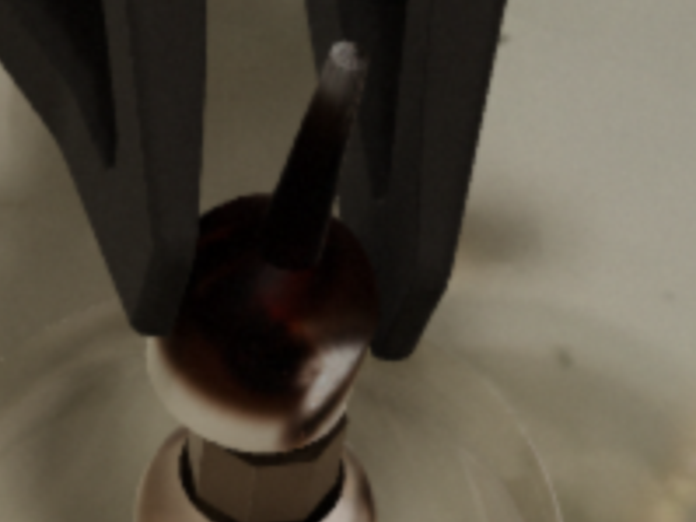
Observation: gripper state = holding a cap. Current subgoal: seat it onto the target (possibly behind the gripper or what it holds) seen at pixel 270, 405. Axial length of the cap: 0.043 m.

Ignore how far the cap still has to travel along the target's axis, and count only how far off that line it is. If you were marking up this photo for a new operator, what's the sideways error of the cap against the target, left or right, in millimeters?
Left, 2.8 mm
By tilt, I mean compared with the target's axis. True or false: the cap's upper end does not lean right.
false
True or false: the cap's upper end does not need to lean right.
true
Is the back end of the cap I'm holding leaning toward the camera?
No.
